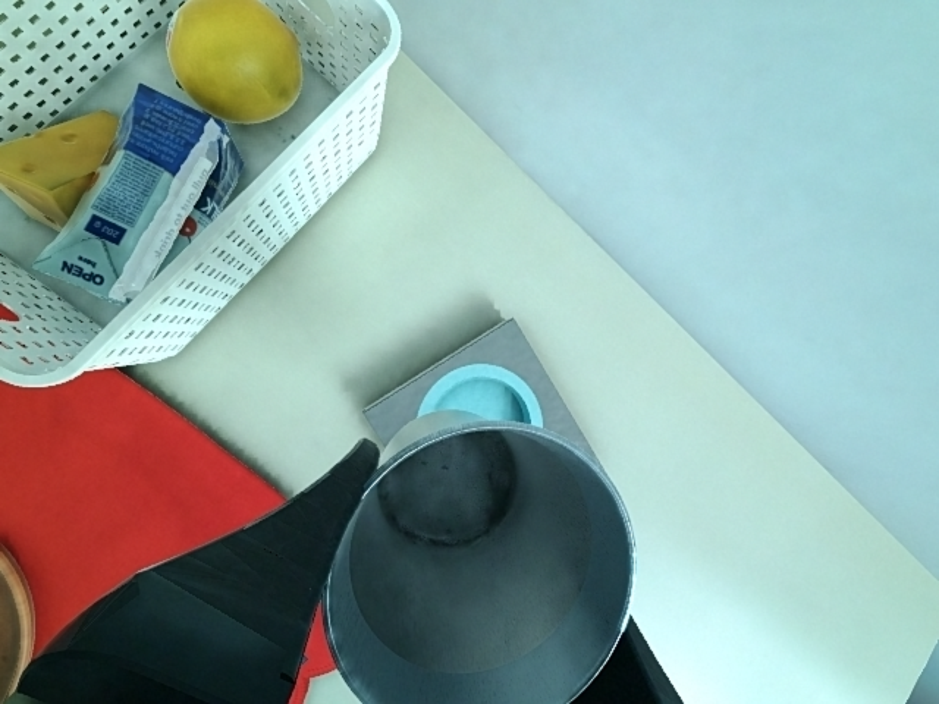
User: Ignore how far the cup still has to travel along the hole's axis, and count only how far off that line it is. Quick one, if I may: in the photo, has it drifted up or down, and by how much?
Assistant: Down, 8 mm
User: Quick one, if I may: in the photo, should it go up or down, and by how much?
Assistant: Up, 8 mm
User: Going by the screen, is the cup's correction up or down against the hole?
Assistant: The correction is up on the screen.
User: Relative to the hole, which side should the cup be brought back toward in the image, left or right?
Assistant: Right
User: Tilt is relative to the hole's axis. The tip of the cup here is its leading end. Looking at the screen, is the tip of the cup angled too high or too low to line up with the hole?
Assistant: Too high
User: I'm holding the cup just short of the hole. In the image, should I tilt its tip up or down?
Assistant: Down
